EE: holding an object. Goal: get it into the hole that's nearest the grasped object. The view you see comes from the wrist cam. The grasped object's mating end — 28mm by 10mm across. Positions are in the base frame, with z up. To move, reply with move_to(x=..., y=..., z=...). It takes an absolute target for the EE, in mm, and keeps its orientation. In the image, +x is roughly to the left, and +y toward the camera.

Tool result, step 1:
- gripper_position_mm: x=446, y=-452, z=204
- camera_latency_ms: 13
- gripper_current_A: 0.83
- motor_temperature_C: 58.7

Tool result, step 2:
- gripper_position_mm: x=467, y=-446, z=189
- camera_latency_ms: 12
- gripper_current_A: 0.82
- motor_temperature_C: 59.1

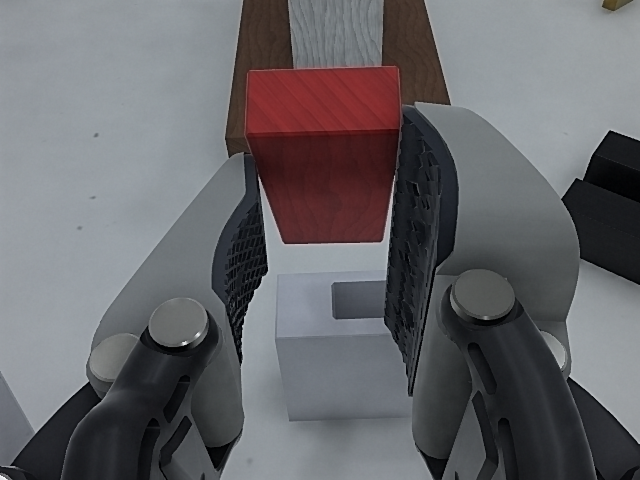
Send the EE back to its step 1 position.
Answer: move_to(x=446, y=-452, z=204)
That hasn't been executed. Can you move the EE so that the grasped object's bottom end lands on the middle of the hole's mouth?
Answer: move_to(x=452, y=-445, z=160)
